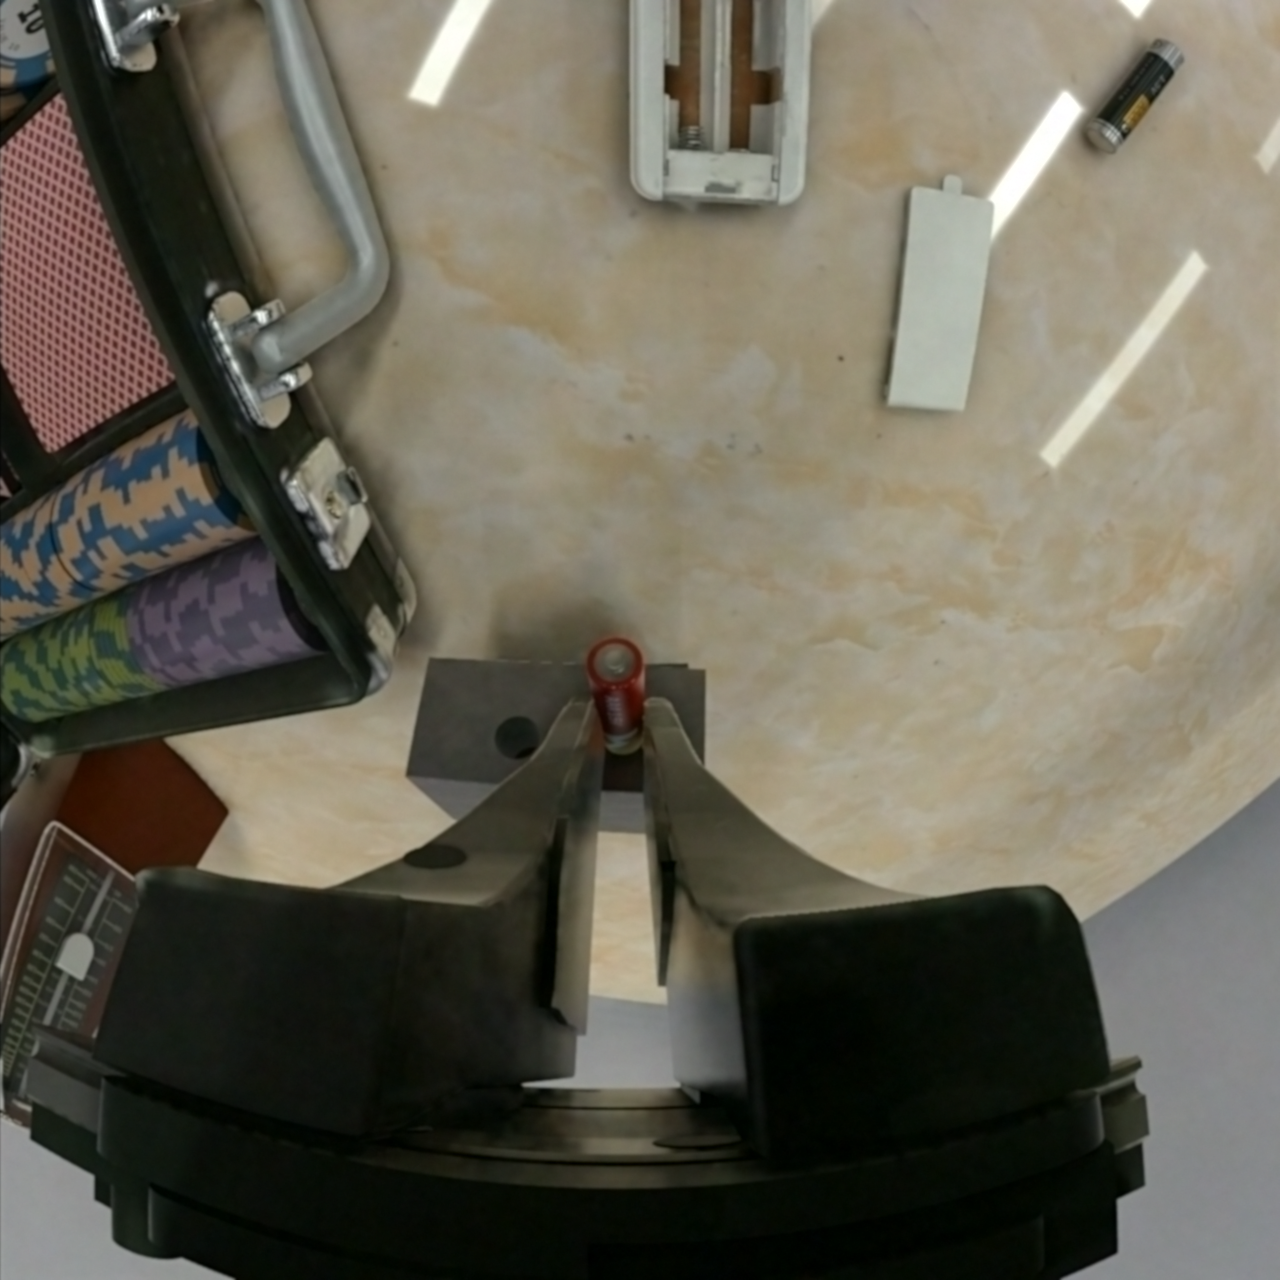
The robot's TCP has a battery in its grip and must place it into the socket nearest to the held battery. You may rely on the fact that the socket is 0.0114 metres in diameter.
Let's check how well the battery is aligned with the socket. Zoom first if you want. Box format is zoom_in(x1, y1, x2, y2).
zoom_in(550, 570, 800, 820)
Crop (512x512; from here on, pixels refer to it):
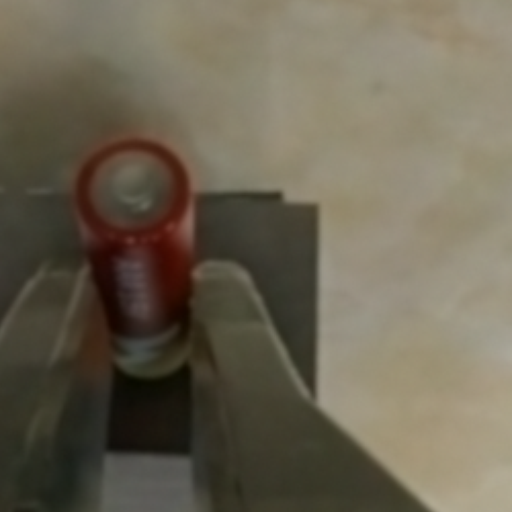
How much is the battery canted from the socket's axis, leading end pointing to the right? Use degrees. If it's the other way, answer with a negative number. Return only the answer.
0
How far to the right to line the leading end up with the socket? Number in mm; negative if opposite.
10
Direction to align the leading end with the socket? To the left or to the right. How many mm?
right, 10 mm
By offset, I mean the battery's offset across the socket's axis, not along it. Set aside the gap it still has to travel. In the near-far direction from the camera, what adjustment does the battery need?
Move it nearer the camera.
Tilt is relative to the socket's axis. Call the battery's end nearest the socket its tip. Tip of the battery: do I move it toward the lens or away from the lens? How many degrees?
Toward the lens, 4°
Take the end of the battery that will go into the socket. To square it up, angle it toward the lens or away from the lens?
Toward the lens
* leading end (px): (149, 336)
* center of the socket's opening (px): (237, 359)
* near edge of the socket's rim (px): (239, 405)
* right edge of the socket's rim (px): (286, 357)
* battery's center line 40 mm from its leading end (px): (134, 202)
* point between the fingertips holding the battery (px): (143, 234)
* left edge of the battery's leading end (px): (105, 337)
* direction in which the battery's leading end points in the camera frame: [0.01, 0.43, 0.90]
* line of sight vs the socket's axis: 20°
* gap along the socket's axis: 3 mm
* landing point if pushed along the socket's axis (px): (150, 346)
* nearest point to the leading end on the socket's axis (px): (238, 350)
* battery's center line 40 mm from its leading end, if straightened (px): (131, 175)
